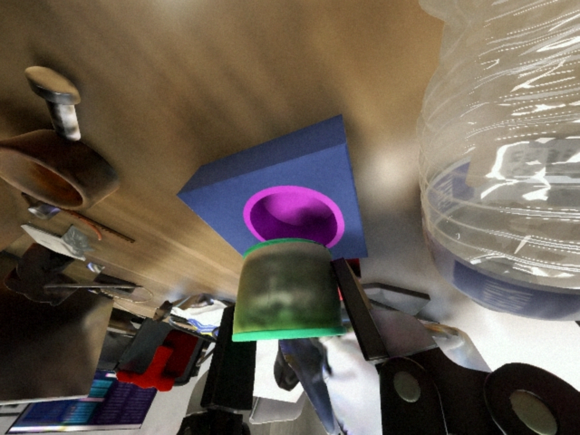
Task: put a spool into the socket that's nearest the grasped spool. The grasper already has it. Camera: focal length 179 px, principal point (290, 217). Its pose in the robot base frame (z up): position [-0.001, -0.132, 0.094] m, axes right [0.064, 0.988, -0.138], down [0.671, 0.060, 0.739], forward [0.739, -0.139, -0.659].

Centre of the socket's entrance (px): (293, 226)
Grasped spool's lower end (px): (288, 259)
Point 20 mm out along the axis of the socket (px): (288, 257)
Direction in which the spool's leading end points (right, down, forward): [-0.04, -0.81, 0.59]
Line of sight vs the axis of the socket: 52°
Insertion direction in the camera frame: [0.14, -0.74, 0.66]
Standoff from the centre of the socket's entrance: 16 mm
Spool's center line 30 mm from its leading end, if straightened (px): (278, 320)
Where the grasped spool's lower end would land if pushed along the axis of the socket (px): (292, 236)

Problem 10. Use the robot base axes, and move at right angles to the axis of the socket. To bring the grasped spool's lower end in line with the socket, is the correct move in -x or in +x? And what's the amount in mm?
-x, 9 mm

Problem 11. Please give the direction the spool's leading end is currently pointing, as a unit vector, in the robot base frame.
[-0.11, -0.17, -0.98]

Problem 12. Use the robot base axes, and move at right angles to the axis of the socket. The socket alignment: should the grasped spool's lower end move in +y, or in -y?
+y

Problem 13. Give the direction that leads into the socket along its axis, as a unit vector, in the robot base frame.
[0.00, 0.00, -1.00]

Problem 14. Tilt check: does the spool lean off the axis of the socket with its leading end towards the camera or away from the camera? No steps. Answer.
Towards

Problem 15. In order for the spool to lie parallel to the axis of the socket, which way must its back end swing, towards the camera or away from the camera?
Towards

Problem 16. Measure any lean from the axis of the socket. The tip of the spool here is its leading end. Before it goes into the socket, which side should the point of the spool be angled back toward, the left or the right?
It should be angled back toward the right.

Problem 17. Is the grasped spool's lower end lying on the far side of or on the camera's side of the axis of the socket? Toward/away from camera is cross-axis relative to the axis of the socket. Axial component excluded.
Far side

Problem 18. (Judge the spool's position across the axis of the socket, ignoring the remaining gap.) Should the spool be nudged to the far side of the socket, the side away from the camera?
No

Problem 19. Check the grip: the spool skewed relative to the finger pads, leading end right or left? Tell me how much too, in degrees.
Right, 11°
